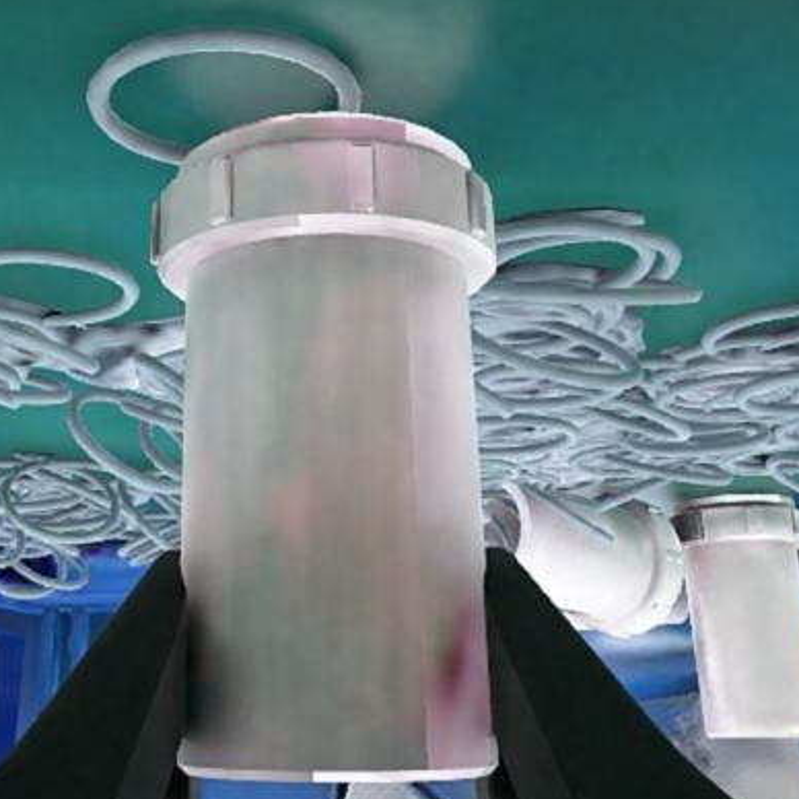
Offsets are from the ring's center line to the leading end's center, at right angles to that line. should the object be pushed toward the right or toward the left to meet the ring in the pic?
toward the left
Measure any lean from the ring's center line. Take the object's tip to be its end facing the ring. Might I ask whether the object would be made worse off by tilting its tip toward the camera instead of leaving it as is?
Yes
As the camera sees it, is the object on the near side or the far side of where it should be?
the far side
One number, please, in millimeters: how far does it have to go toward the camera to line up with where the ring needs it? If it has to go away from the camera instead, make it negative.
+6 mm
